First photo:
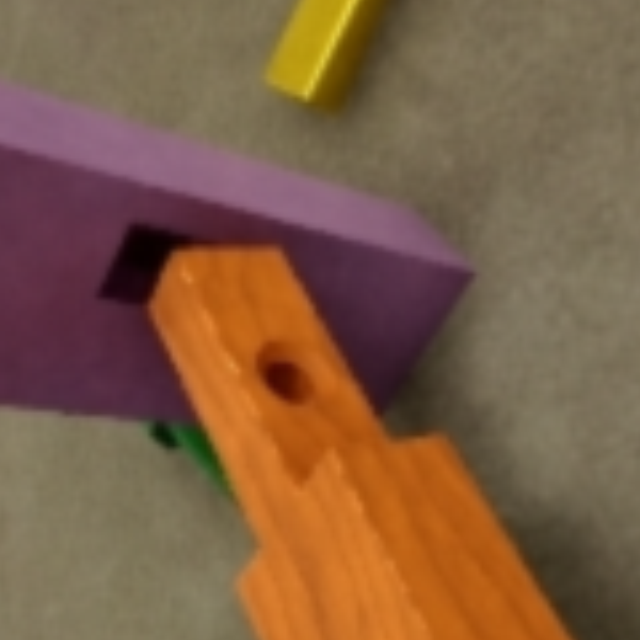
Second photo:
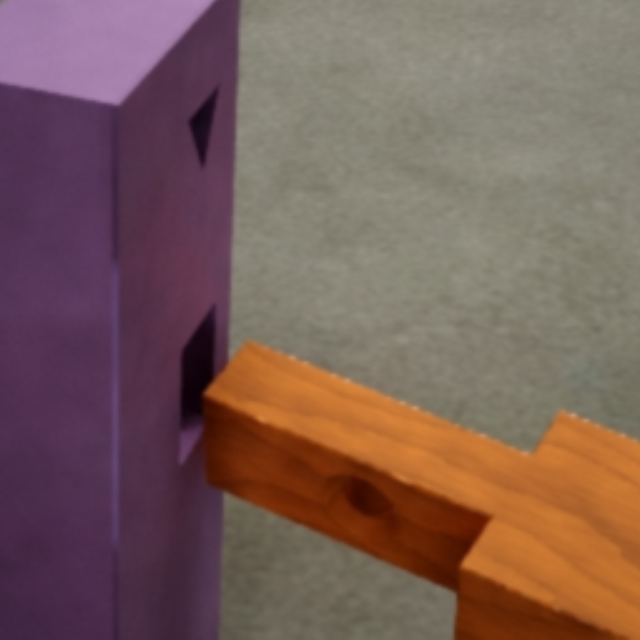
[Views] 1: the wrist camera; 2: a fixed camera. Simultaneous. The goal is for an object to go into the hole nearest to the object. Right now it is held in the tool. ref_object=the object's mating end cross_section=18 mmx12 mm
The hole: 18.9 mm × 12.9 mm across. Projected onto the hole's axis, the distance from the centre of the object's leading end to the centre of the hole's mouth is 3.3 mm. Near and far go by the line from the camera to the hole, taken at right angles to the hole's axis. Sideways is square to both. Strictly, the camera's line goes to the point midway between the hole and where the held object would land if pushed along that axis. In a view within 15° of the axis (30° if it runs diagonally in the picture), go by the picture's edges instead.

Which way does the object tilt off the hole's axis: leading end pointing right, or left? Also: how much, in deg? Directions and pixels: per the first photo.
right, 7°

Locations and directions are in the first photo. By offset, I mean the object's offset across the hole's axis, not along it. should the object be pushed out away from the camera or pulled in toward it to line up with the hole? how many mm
pulled in toward the camera, 3.0 mm

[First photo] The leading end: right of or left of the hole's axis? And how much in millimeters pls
right, 5.0 mm

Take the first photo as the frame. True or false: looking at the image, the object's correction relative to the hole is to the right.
False

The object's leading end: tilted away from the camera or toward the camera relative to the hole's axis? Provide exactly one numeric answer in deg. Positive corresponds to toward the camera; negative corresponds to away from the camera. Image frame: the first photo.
9

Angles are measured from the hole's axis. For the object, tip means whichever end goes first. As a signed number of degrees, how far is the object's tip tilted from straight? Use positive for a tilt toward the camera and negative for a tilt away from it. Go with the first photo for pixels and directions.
+9°

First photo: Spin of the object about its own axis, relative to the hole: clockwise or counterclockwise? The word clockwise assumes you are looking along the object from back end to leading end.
counterclockwise

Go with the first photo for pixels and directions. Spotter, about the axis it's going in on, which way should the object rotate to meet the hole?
Clockwise

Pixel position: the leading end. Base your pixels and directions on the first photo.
(213, 276)

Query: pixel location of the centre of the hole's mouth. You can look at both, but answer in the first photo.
(168, 272)

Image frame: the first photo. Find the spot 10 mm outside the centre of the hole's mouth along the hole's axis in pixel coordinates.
(195, 310)

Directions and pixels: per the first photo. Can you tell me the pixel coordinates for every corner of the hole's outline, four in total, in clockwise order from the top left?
(132, 222), (237, 247), (200, 316), (95, 297)

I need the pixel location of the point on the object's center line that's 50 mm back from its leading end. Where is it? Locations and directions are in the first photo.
(362, 562)

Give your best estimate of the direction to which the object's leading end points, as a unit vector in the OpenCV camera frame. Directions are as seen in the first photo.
[-0.40, -0.76, 0.52]

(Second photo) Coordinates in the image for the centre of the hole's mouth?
(197, 384)

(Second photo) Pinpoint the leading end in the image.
(226, 411)

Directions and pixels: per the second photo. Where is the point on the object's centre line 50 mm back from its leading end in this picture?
(561, 553)

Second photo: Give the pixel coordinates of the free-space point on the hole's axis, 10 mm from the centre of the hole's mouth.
(268, 400)

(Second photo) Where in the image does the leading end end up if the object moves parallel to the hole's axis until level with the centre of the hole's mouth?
(203, 406)

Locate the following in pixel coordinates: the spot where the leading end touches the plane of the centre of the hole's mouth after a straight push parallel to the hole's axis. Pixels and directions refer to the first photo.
(204, 264)

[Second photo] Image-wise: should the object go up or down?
Up

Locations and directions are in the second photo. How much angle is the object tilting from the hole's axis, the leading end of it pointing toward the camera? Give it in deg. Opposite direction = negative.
-7

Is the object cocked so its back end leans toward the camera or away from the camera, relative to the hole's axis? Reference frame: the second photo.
toward
